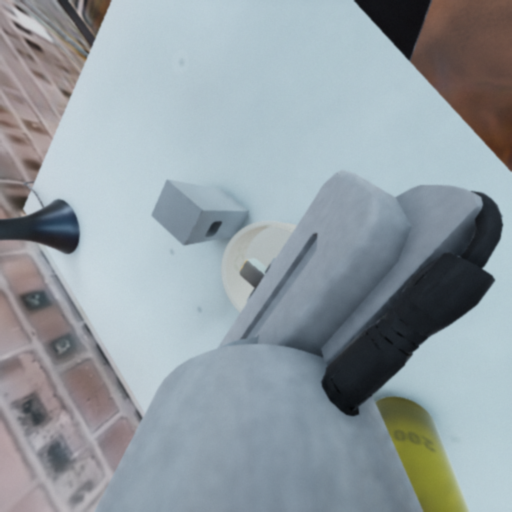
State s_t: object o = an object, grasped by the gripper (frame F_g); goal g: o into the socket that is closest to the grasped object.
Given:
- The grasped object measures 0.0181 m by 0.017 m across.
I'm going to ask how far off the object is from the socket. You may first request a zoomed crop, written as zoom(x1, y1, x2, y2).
zoom(180, 180, 280, 280)
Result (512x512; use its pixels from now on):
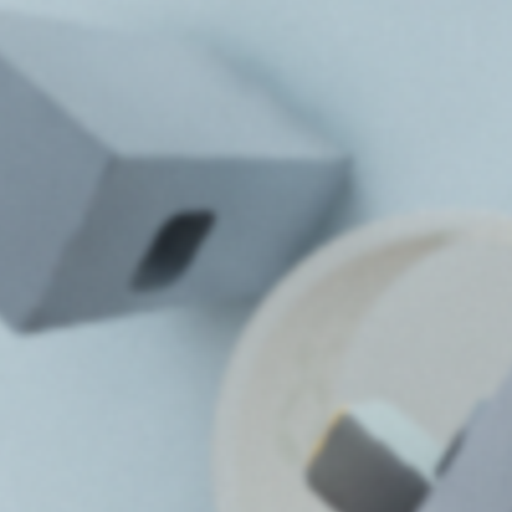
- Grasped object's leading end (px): [337, 434]

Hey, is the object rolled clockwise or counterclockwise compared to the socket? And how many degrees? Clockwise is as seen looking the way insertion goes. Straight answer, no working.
0°
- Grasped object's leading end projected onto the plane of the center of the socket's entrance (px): [141, 263]

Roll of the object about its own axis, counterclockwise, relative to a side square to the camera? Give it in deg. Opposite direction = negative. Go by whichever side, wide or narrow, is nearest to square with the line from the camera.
26
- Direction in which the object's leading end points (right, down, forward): [-0.73, -0.60, 0.34]
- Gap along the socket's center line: 50.7 mm

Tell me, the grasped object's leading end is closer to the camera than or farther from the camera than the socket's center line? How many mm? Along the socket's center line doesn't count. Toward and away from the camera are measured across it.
Hard to tell from this view: probably between 12.0 mm closer and 2.0 mm closer. I'd look again from closer, or from another side.
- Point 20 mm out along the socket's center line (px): [245, 315]

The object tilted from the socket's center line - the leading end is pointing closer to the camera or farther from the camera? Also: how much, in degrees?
Farther, 8°

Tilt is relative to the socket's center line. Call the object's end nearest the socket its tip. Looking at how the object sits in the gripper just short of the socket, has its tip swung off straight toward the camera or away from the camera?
Its tip has swung 8° away from the camera.
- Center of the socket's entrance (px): [172, 251]

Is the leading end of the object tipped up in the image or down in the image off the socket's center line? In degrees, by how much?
Down, 1°

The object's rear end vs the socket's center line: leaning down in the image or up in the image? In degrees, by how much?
Up, 1°
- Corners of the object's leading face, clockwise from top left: [336, 403], [379, 394], [337, 463], [293, 476]
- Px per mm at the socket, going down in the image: 5.1
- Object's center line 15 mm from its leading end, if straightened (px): [399, 489]
